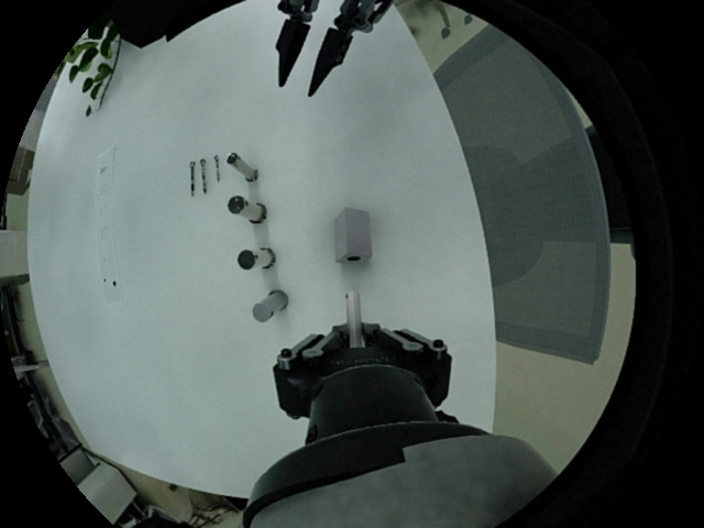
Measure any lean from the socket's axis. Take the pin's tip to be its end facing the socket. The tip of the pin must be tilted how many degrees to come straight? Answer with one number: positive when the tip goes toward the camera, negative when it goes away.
+11°
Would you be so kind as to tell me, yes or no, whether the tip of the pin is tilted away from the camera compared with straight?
Yes
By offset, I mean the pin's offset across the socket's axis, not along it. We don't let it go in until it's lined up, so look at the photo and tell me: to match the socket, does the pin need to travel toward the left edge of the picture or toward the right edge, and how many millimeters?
Toward the right edge, 2.9 mm
